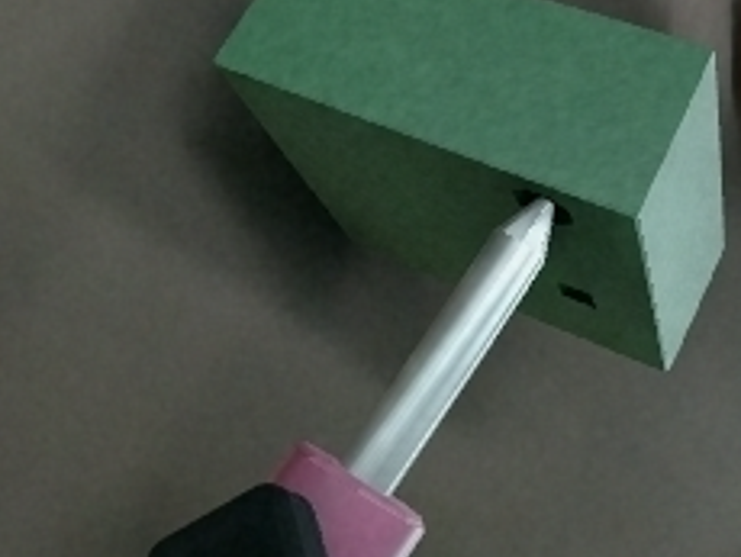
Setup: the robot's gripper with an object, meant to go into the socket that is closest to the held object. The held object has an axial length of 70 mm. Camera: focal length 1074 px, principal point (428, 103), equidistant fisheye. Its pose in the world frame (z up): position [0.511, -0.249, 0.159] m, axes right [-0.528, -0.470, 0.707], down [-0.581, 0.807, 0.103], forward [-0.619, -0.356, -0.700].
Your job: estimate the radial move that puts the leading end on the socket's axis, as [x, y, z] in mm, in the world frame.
[-4.7, 0.0, -4.1]
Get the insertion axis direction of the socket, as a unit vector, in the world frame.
[0.00, -1.00, 0.00]
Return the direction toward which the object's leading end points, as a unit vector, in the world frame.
[0.00, -0.99, 0.12]
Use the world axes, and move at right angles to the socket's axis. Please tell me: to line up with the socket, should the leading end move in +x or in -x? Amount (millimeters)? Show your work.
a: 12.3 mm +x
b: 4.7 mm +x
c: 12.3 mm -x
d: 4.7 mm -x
Move right ≈ -0.2 mm, along [-0.64, 0.00, 0.77]
Move away from the camera ≈ 6.3 mm, along [-0.77, 0.00, -0.64]
x: -0.2 × -0.64 + 6.3 × -0.77 = -4.7 mm
Answer: d
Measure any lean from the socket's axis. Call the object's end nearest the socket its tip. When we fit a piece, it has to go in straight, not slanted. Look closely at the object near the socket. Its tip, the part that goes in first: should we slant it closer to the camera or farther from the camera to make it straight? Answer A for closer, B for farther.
B
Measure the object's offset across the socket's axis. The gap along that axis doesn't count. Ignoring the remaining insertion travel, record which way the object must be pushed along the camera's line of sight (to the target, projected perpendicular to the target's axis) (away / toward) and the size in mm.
Away, 6.3 mm
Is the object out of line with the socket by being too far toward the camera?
Yes
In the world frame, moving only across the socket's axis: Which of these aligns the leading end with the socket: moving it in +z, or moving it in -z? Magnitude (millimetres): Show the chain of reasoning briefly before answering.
Move right ≈ -0.2 mm, along [-0.64, 0.00, 0.77]
Move away from the camera ≈ 6.3 mm, along [-0.77, 0.00, -0.64]
z: -0.2 × 0.77 + 6.3 × -0.64 = -4.2 mm
Answer: -z, 4.2 mm
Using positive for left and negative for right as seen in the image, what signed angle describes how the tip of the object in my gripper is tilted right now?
-5°
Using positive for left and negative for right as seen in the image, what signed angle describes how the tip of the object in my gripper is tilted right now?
-5°
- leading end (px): (547, 201)
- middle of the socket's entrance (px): (543, 207)
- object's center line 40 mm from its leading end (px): (373, 465)
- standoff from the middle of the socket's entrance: 1.2 mm
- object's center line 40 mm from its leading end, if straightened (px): (398, 480)
